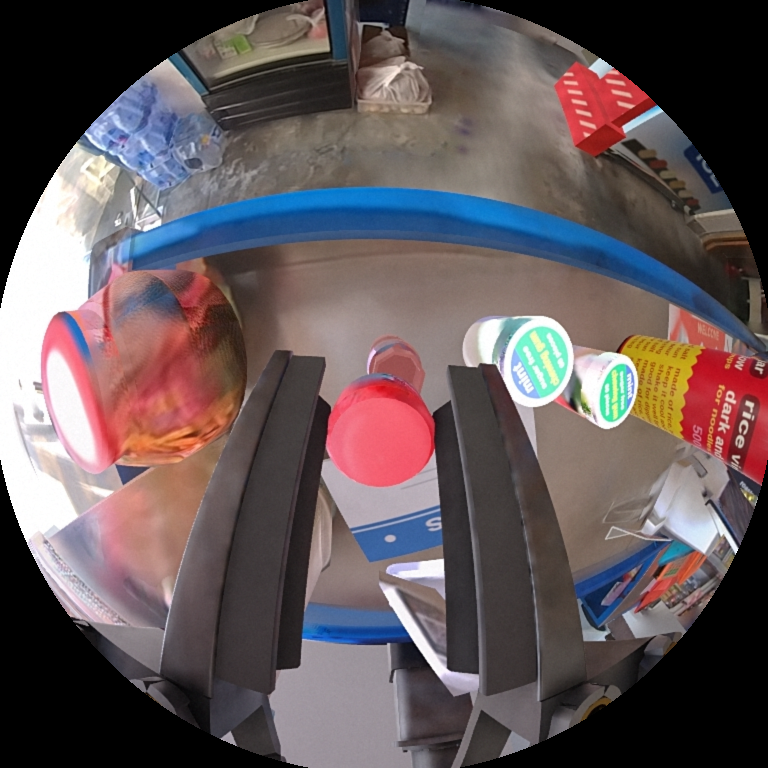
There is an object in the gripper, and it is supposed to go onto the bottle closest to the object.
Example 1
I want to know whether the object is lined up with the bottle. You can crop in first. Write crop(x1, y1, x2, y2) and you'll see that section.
crop(280, 320, 460, 500)
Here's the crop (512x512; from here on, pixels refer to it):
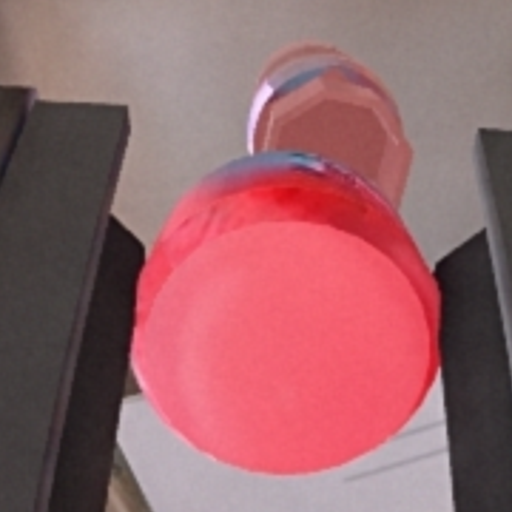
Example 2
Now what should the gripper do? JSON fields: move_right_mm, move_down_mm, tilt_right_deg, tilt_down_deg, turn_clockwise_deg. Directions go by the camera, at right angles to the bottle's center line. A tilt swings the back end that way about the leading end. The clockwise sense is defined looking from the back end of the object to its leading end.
{"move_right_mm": 8.6, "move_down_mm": -5.3, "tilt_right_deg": 0, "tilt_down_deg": 0, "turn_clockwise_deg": 0}
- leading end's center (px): (284, 278)
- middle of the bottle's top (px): (337, 165)
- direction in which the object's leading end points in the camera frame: [-0.02, -0.24, 0.97]
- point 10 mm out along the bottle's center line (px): (343, 180)
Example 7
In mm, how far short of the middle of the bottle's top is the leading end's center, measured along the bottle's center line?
Unclear from nearly end-on: roughly 32 to 45 mm. A side view would settle it.
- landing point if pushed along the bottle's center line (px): (281, 199)
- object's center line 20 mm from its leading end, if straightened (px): (288, 360)
